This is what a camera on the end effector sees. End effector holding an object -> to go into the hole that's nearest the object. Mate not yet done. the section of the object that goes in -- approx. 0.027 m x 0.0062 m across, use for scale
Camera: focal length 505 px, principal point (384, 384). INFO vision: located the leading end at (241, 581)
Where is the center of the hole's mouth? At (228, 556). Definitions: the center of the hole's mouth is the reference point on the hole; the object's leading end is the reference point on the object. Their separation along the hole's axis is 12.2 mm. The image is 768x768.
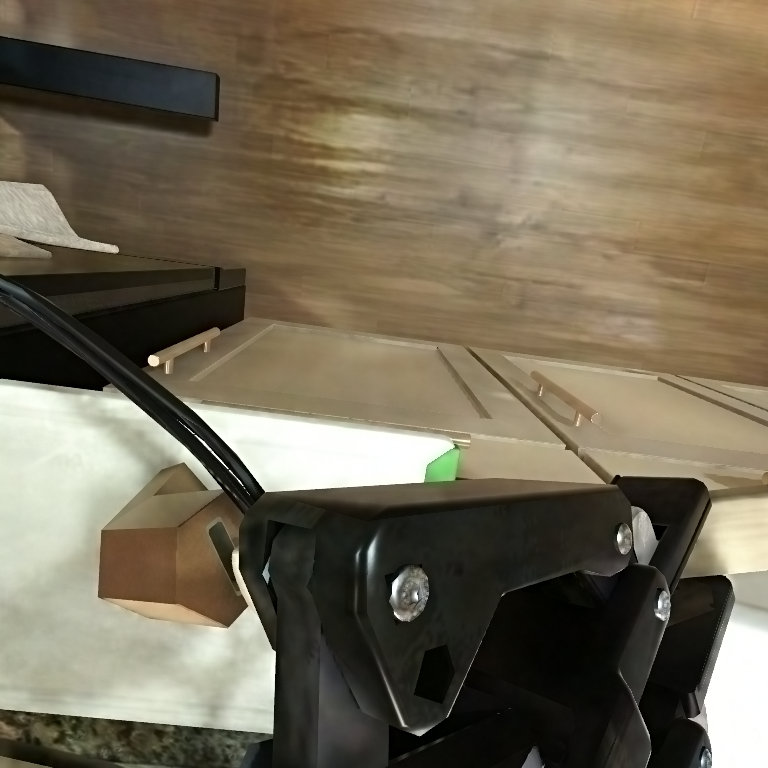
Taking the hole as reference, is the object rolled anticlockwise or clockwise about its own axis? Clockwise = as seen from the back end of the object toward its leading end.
Clockwise
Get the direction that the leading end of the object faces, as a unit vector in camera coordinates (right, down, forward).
[-0.90, 0.23, 0.38]
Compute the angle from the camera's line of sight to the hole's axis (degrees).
40
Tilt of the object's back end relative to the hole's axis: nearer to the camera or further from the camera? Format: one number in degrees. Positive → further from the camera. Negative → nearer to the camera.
8
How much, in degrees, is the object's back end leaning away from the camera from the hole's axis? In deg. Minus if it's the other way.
8
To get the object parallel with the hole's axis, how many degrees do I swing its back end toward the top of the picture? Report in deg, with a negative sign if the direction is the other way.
-6
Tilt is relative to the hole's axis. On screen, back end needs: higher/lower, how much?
Lower, 6°
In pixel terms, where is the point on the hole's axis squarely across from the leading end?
(250, 556)
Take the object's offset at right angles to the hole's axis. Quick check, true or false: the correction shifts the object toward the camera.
False
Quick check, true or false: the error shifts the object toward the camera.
True
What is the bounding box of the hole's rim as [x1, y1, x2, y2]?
[208, 521, 248, 590]
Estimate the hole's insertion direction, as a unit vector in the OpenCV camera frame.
[-0.83, 0.17, 0.53]
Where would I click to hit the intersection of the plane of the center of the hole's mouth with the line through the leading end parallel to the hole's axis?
(219, 580)
